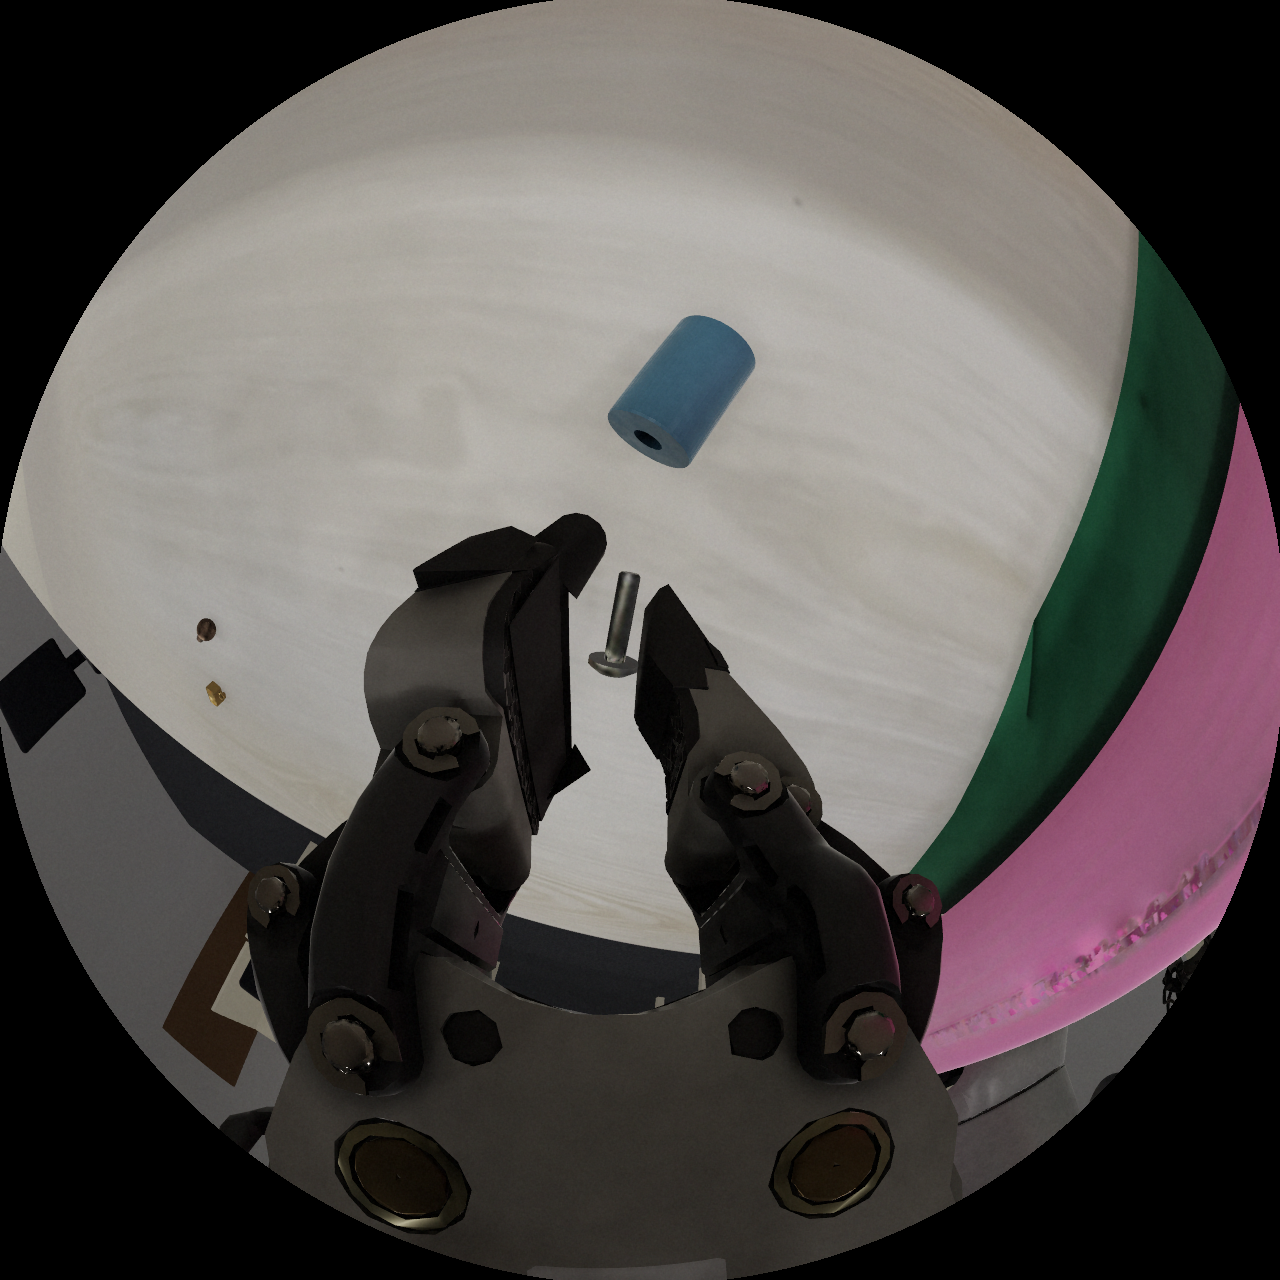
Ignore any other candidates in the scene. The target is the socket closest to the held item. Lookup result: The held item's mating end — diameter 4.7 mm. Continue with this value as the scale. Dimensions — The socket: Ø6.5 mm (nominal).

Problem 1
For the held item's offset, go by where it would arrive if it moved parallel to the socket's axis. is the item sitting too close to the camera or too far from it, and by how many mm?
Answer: too far from the camera, 10 mm

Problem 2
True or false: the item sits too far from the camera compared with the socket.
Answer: True

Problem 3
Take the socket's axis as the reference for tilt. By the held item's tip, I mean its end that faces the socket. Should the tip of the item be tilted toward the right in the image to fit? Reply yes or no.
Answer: yes

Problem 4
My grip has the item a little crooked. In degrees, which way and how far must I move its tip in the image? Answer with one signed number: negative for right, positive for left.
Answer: -22°

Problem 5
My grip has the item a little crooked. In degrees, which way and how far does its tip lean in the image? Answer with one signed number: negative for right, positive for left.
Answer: 22°

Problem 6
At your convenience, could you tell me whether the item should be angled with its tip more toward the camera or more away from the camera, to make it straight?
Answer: Away

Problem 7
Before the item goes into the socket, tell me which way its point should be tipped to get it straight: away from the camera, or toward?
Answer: Away

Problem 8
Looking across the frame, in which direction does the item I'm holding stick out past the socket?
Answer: To the right.
